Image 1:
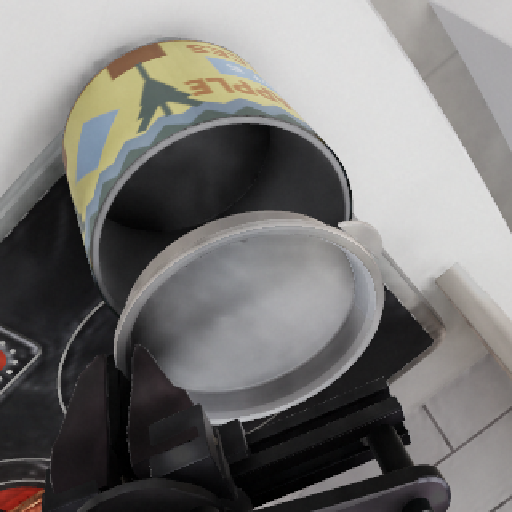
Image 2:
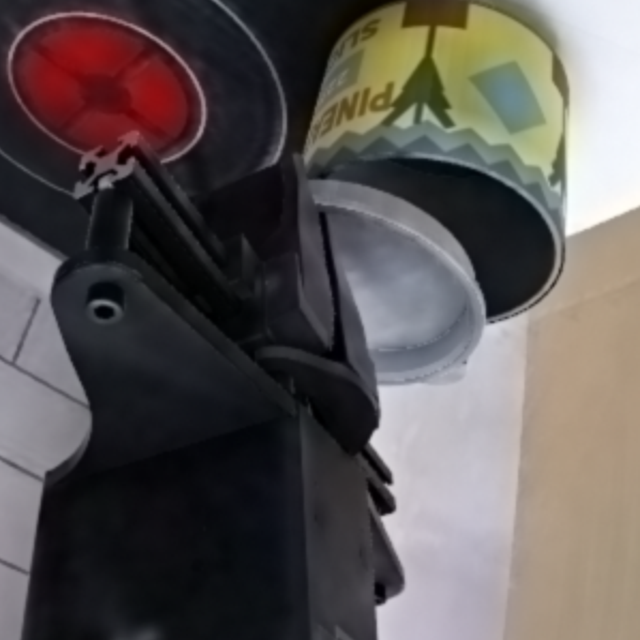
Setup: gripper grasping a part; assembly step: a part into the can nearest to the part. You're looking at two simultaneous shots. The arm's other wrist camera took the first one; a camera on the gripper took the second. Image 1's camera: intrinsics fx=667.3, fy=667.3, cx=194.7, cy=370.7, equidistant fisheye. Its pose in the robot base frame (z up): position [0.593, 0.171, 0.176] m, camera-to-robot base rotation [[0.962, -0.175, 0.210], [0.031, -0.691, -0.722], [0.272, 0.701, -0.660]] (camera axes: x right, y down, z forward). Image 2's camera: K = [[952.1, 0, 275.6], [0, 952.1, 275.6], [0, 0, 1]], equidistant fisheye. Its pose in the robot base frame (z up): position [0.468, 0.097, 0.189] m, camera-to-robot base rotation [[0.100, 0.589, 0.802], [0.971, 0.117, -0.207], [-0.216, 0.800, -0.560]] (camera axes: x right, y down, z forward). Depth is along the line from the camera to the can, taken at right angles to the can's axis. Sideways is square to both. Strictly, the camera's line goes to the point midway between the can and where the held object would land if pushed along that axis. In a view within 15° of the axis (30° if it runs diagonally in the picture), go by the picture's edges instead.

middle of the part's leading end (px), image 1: (243,309)
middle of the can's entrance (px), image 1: (227,241)
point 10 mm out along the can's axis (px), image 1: (241,267)
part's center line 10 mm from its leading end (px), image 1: (255,339)
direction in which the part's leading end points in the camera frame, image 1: [-0.23, -0.74, 0.63]
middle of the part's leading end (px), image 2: (347,270)
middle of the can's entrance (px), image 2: (423,249)
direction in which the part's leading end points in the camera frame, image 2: [0.27, -0.77, 0.58]
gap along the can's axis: 5.9 mm
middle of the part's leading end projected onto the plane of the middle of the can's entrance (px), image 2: (352,249)
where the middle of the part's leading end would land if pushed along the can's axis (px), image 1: (235,294)

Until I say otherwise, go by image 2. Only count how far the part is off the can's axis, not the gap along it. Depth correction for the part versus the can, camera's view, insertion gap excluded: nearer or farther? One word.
nearer

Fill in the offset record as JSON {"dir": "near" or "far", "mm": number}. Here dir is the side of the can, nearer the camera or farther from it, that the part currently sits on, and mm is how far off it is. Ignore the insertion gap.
{"dir": "far", "mm": 5.1}

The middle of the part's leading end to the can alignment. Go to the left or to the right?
right

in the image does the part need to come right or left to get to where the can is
right

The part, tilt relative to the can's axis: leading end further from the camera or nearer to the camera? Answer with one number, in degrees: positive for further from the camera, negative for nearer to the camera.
+2

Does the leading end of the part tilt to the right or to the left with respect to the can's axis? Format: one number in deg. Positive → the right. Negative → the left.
+3

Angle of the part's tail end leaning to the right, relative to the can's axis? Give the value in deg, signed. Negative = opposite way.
-3

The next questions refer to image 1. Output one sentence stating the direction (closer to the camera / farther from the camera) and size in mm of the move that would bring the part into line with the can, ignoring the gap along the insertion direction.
Move it 16.0 mm closer to the camera.

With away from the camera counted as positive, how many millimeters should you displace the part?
-16.0 mm
